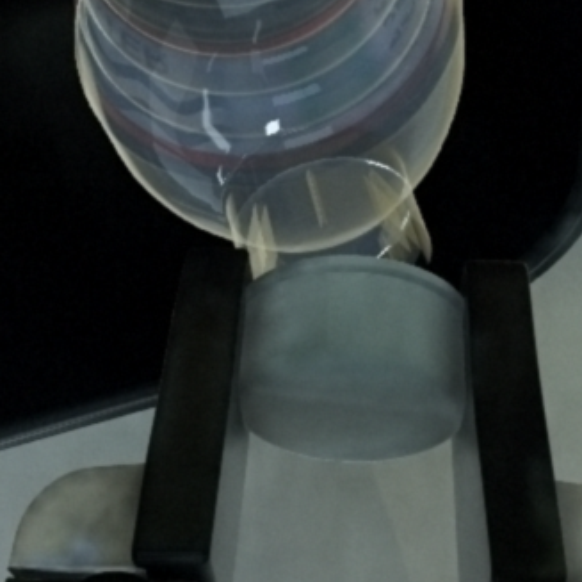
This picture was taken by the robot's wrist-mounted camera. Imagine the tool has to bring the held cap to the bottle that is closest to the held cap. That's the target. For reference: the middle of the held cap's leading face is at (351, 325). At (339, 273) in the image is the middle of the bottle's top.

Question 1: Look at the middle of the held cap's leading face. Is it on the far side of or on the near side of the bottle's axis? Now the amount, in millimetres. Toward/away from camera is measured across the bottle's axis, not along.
2 mm to the near side

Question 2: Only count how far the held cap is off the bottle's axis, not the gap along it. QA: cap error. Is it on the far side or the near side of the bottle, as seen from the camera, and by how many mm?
Near side, 2 mm

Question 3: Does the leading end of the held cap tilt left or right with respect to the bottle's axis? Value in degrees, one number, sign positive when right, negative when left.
15.1

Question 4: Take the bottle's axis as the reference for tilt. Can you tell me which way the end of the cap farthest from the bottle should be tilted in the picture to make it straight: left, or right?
Right
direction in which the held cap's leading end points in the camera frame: [0.06, -0.79, 0.61]
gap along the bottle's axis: 9 mm
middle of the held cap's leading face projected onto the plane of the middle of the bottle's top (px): (334, 265)
